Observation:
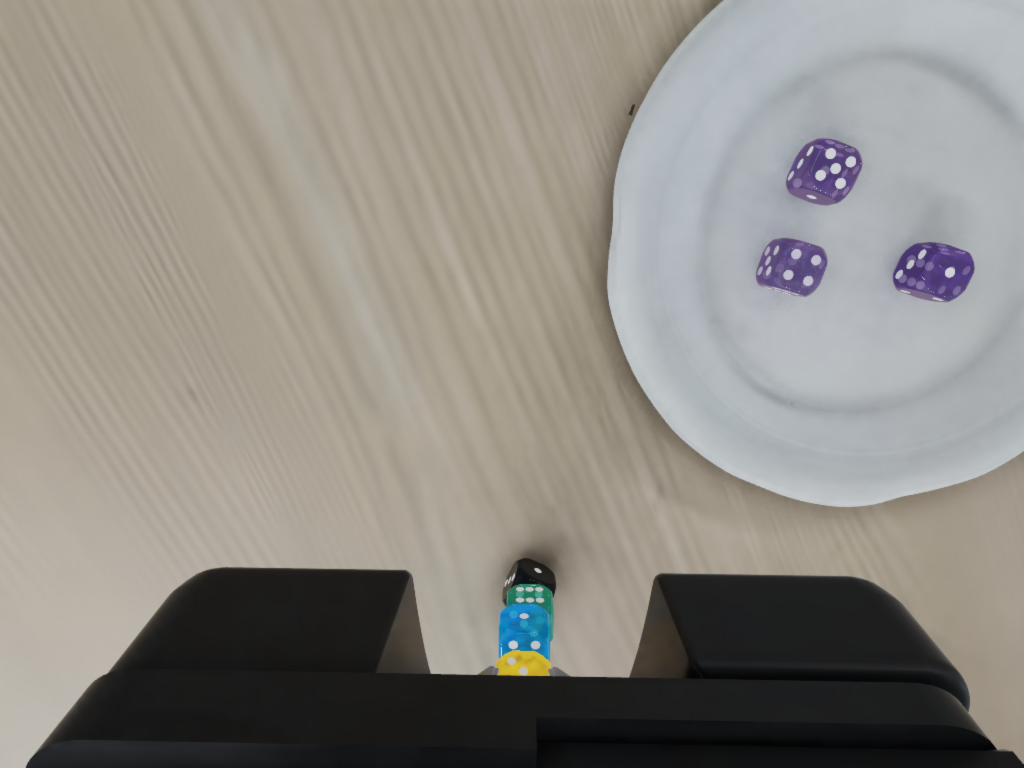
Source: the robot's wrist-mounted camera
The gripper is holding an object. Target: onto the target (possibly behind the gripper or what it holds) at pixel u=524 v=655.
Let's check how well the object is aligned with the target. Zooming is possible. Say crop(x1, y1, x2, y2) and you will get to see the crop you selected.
crop(470, 620, 570, 720)
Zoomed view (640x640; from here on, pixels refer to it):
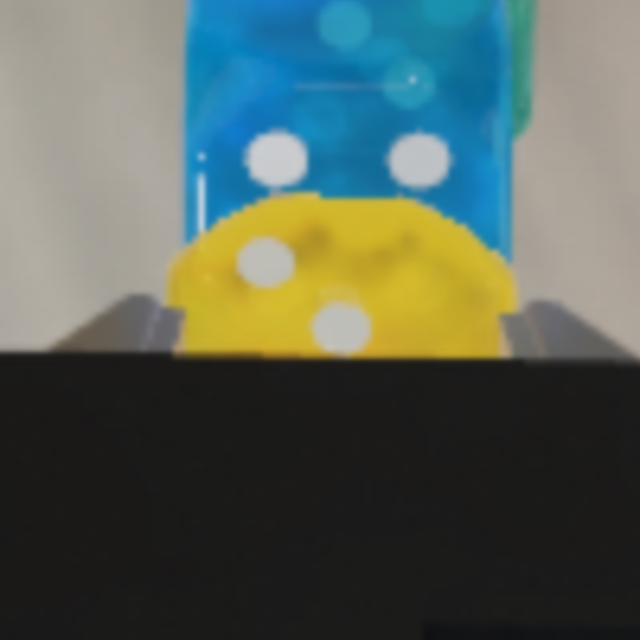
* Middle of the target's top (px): (348, 224)
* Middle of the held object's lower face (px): (339, 303)
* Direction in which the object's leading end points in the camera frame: [0.02, -0.40, 0.91]
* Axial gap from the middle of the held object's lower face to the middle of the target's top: 2.6 mm
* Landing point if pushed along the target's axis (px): (338, 262)

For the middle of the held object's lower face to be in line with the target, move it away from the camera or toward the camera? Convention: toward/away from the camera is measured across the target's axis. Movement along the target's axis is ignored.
Toward

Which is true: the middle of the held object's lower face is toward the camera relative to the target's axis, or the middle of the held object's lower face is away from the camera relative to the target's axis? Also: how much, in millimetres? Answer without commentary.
Away, 1.8 mm

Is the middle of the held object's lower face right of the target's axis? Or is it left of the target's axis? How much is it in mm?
Left, 0.5 mm

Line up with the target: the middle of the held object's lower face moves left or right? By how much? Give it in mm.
Right, 0.5 mm

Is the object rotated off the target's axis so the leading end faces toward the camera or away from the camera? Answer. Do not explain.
Toward
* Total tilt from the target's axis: 13 degrees
